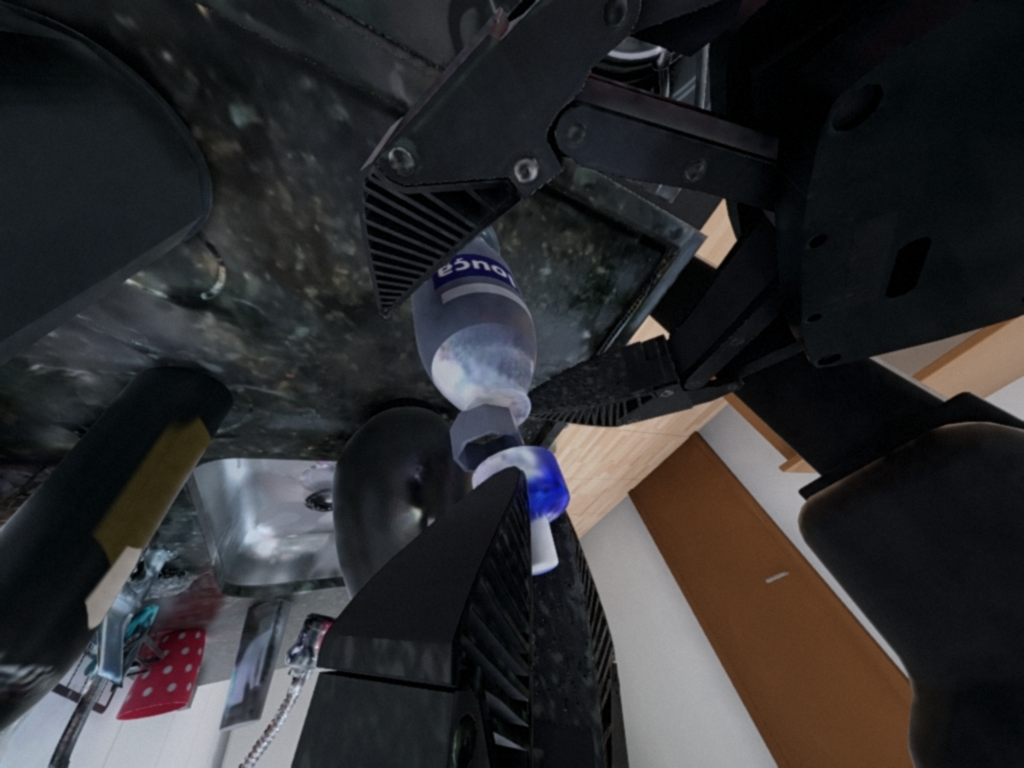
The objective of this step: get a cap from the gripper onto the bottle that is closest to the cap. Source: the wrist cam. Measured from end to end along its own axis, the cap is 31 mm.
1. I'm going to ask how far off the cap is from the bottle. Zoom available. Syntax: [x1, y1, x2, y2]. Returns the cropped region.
[400, 390, 610, 600]
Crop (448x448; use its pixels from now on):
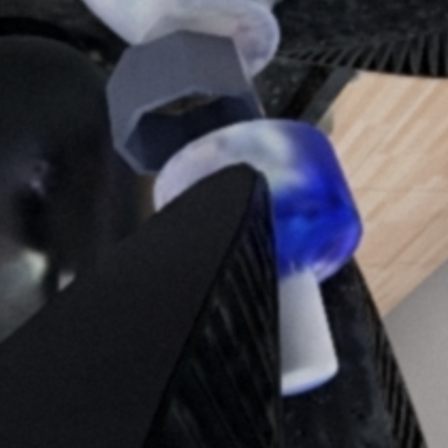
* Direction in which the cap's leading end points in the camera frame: [-0.23, -0.66, 0.71]
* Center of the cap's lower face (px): (244, 174)
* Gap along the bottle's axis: 5 mm
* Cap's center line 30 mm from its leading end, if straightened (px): (301, 373)

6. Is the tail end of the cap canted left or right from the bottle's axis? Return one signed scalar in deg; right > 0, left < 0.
0
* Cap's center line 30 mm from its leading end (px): (299, 373)

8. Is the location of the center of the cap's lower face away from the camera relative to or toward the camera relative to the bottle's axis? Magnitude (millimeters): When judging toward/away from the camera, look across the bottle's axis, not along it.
Away, 7 mm

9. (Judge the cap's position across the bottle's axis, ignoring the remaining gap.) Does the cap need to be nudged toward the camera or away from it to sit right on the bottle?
Toward it
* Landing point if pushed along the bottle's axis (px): (236, 147)
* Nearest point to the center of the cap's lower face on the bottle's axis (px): (199, 163)
